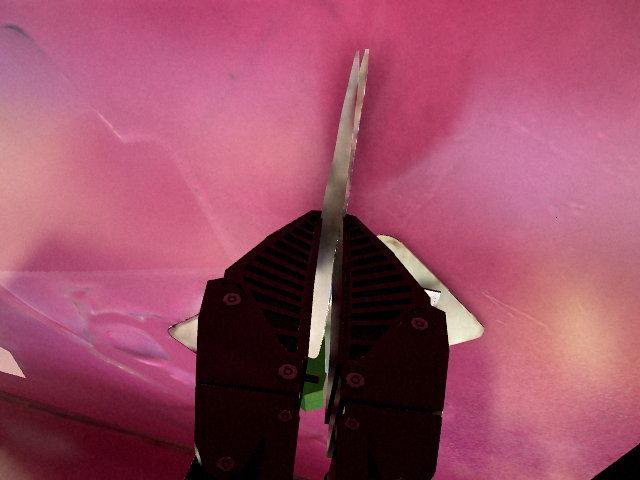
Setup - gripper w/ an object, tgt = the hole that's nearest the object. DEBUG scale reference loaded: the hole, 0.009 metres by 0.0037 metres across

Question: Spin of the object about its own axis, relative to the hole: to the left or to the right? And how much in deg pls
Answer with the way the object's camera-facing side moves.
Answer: Left, 5°

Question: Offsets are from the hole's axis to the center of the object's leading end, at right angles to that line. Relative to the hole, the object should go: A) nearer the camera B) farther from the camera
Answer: A

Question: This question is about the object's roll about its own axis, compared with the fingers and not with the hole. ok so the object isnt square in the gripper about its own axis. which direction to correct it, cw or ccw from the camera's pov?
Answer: ccw

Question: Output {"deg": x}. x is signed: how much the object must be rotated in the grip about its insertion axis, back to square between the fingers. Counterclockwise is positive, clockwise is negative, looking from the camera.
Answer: {"deg": 14}

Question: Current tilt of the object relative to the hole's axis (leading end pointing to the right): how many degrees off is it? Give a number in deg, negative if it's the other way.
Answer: -8

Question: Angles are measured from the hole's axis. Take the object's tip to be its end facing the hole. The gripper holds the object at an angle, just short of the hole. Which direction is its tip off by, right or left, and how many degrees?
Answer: Left, 8 degrees

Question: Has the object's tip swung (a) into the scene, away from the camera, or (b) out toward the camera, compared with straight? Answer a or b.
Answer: b

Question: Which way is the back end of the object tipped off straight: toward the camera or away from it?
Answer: The back end is tipped away from the camera.
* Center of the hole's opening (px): (309, 378)
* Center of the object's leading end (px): (309, 355)
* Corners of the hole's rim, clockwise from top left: (300, 372), (319, 376), (317, 383), (298, 379)
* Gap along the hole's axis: 16.0 mm
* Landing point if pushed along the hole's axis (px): (310, 373)
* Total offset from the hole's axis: 2.4 mm
